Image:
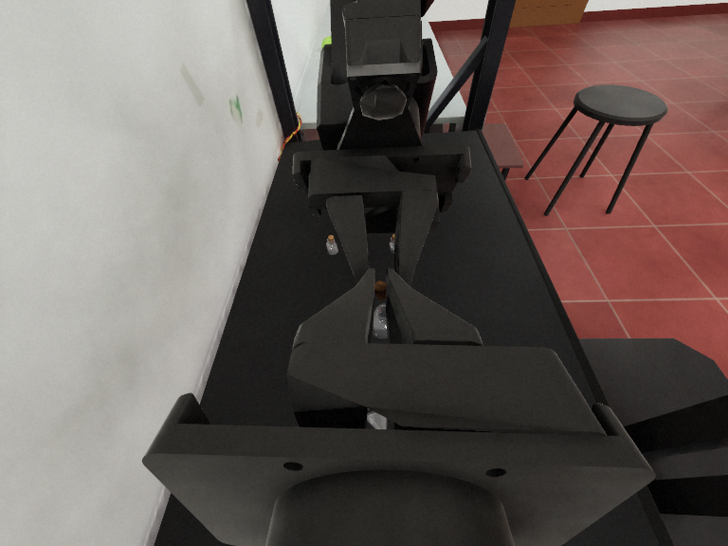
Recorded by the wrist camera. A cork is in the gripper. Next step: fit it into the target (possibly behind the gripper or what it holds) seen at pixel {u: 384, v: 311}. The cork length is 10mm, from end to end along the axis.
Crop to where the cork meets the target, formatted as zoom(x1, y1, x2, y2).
zoom(340, 260, 440, 360)
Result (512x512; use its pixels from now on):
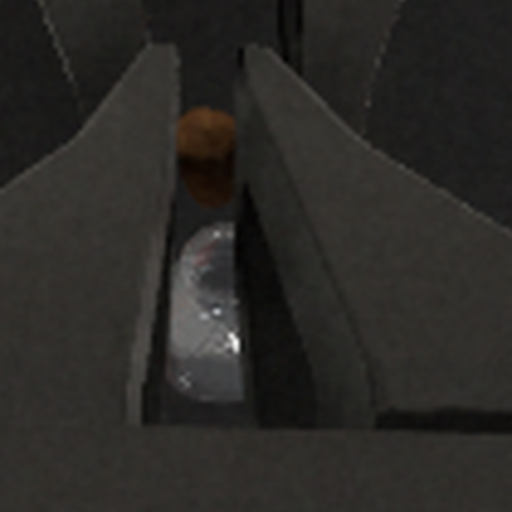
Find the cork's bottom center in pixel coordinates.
(215, 192)
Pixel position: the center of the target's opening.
(227, 262)
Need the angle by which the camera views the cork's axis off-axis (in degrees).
40°
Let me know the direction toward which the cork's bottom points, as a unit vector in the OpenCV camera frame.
[0.18, 0.69, 0.70]
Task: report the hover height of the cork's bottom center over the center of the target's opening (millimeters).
5.9 mm
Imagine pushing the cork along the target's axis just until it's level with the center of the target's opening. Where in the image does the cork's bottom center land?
(215, 221)
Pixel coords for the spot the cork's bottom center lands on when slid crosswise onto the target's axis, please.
(228, 233)
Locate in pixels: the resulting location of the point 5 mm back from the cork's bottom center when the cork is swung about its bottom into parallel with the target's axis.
(214, 166)
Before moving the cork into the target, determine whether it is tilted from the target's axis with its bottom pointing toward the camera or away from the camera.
toward
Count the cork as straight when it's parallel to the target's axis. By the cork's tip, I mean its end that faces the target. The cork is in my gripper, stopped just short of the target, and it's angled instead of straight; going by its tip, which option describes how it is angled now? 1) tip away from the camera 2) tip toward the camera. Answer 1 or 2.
2
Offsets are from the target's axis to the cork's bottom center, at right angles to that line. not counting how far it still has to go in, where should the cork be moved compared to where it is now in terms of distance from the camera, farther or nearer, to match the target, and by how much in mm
nearer, 5.2 mm
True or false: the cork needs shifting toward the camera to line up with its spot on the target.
True
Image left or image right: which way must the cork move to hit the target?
Image right
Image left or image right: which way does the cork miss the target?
Image left
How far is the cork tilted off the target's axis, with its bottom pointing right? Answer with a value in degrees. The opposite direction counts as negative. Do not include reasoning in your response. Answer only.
8
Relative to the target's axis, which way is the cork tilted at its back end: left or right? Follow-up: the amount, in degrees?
left, 8°
